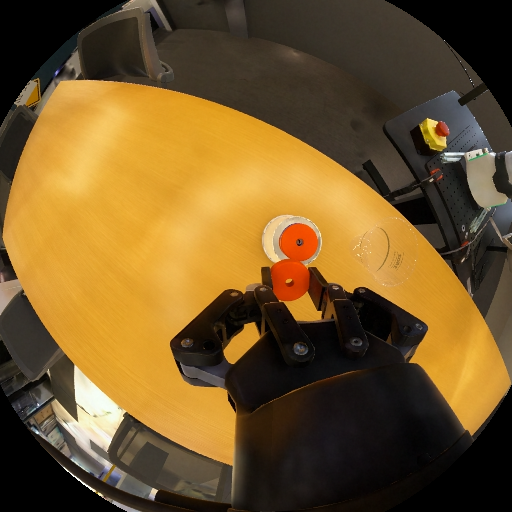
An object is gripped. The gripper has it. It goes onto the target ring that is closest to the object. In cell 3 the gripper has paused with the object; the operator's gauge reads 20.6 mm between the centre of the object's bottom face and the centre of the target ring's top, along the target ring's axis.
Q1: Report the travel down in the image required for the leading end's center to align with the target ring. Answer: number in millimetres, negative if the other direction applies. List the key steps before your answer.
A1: Leading end at [287, 278], target ring at [299, 242]
Gap along the axis ≈ 20.6 mm
Pushed straight on, it lands at [285, 274]
Its miss has a component of 31.8 px down in the image
Scale that way ≈ 1.02 px/mm
Offset = 31.8 / 1.02 = 31.2 mm
Final answer: -31.2

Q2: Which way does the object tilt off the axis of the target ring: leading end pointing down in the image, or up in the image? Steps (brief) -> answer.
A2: Leading end at [287, 278]
10 mm back along its center line: [289, 283]
If it were straight, that would be at [288, 280]
The difference has a component of 2.7 px down in the image
At about 1.17 px/mm, that's 2.7 / 1.17 = 2.3 mm
Its back end leans asin(2.3 / 10) = 13° that way, so its leading end points up in the image
Final answer: up

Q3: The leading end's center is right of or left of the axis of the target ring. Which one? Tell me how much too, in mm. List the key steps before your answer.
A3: Leading end at [287, 278], target ring at [299, 242]
Gap along the axis ≈ 20.6 mm
Pushed straight on, it lands at [285, 274]
Its miss has a component of 13.8 px left
Scale that way ≈ 1.01 px/mm
Offset = 13.8 / 1.01 = 13.7 mm
Final answer: 13.7 mm left

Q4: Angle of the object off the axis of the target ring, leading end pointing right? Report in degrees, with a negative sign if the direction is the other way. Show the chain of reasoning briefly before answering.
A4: Leading end at [287, 278]
10 mm back along its center line: [289, 283]
If it were straight, that would be at [288, 280]
The difference has a component of 0.9 px right
At about 1.19 px/mm, that's 0.9 / 1.19 = 0.8 mm
Its back end leans asin(0.8 / 10) = 5° that way, so its leading end points left
Final answer: -5

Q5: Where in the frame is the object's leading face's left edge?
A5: [266, 278]

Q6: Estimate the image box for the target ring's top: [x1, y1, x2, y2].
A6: [281, 223, 318, 261]

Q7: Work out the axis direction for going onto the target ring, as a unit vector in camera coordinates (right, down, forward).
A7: [0.06, -0.08, 0.99]

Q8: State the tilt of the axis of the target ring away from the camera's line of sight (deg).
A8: 9

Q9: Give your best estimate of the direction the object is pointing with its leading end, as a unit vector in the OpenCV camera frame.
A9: [-0.02, -0.31, 0.95]

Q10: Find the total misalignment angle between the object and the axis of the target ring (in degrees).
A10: 14
